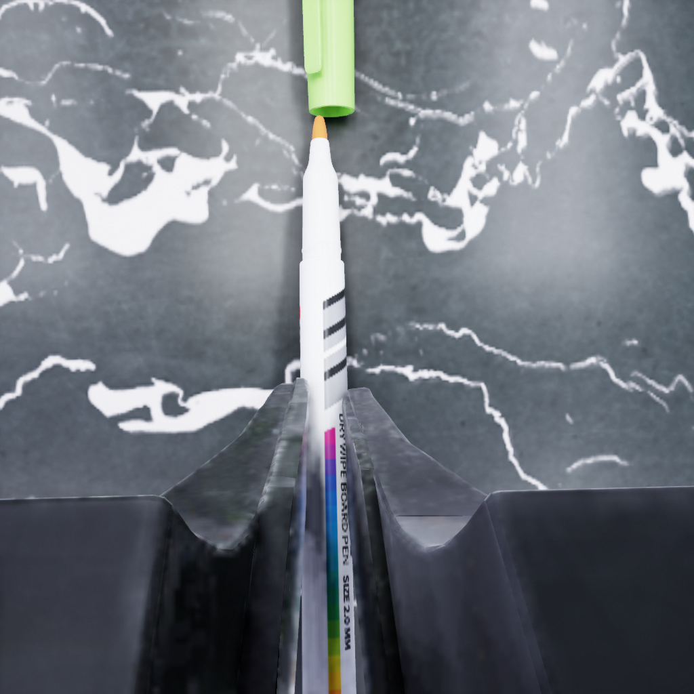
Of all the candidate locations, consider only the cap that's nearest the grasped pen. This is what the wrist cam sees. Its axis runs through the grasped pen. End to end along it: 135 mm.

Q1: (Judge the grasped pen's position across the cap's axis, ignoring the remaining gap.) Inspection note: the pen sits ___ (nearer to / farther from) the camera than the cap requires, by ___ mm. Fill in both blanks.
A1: Nearer to, 3.1 mm

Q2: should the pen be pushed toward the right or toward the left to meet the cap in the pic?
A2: toward the right

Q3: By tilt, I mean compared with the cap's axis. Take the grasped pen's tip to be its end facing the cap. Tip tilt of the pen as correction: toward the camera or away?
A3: As correction, the tip should be tilted 16° toward the camera.

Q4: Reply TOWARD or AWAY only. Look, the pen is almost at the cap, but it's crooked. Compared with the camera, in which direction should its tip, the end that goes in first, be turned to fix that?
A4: TOWARD
